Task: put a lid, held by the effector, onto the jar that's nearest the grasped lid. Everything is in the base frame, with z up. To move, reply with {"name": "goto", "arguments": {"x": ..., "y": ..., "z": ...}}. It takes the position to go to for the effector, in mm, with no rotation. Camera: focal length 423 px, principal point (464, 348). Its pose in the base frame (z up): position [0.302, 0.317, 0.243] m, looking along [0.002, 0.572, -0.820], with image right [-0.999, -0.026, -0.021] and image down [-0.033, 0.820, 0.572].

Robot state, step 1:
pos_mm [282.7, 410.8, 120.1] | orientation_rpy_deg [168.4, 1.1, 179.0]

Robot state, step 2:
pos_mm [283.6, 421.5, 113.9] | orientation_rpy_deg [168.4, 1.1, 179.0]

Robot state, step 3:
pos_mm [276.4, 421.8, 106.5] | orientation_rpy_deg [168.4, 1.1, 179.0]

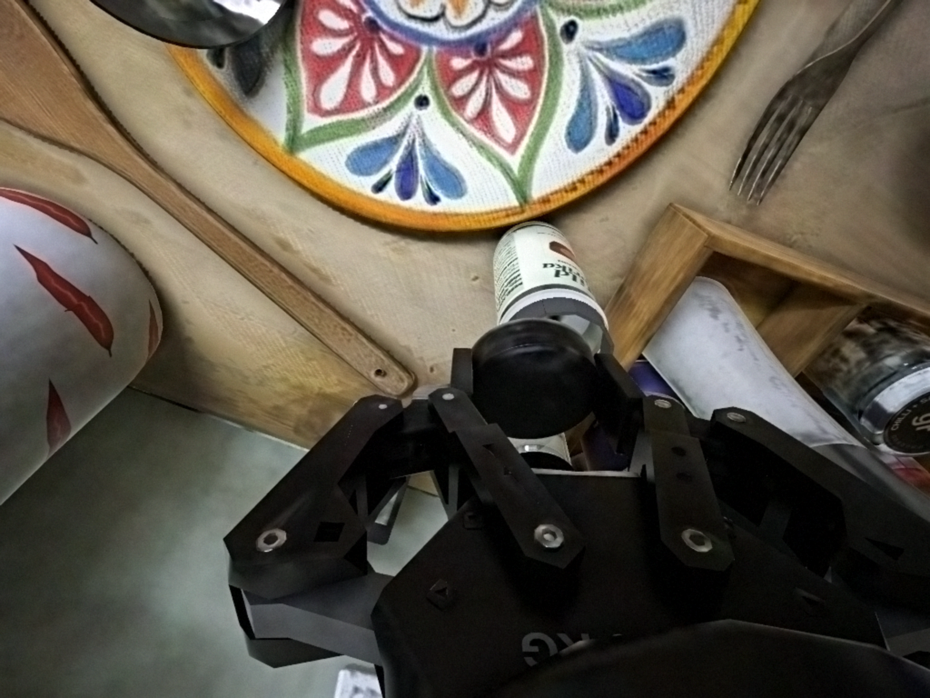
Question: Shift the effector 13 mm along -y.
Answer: {"name": "goto", "arguments": {"x": 276.4, "y": 408.8, "z": 106.5}}
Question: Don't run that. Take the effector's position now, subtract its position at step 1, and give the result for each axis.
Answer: [-6.3, 11.0, -13.6]
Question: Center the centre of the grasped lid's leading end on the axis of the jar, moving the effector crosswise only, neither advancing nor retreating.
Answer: {"name": "goto", "arguments": {"x": 264.8, "y": 418.2, "z": 106.5}}
